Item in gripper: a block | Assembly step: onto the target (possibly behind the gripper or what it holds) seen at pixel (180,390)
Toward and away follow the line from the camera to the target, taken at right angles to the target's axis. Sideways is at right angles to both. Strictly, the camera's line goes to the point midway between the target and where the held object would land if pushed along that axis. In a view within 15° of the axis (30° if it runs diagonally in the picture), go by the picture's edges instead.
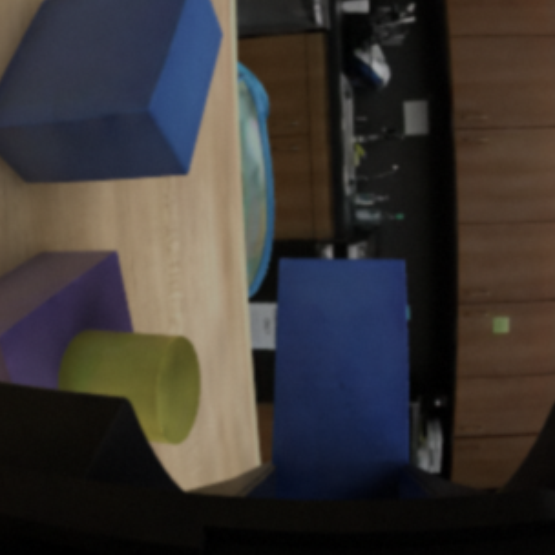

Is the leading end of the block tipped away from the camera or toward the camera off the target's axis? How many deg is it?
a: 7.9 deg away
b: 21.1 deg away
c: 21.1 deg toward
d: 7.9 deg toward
d

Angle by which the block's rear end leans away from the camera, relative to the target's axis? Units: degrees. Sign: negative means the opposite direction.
7.9

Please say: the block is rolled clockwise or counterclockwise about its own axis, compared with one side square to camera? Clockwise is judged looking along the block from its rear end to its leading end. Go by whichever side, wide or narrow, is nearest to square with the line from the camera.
clockwise

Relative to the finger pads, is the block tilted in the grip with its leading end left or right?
left
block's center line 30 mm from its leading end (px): (375, 397)
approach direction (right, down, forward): [-0.98, 0.03, 0.18]
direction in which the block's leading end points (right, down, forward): [-1.00, 0.00, 0.05]
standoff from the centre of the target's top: 36 mm
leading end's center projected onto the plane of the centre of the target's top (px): (186, 390)
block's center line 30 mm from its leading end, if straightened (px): (375, 398)
